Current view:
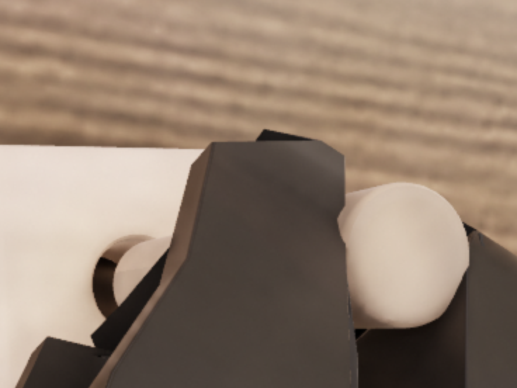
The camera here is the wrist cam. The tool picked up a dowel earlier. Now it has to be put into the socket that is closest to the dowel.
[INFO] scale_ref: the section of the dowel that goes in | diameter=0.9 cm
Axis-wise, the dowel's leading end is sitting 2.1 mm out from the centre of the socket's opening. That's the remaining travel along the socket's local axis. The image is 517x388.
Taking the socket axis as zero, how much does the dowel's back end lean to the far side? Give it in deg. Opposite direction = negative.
-3

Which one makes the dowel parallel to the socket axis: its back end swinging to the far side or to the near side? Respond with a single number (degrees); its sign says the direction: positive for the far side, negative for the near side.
3

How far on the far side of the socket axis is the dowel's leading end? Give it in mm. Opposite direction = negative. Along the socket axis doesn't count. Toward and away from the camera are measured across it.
0.7

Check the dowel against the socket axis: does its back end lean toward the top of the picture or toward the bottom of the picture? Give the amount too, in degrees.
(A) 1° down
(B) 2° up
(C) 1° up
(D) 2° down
D

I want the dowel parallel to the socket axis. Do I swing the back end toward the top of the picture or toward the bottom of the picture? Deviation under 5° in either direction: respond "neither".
neither
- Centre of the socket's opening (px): [141, 285]
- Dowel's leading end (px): [155, 285]
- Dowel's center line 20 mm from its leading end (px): [230, 273]
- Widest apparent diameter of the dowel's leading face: 91 px
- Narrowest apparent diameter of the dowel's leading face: 85 px
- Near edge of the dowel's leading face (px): [114, 298]
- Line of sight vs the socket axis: 21°
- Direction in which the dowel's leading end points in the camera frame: [-0.33, -0.02, 0.94]
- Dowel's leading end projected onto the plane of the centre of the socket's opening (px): [148, 287]
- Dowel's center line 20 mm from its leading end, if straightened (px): [240, 260]
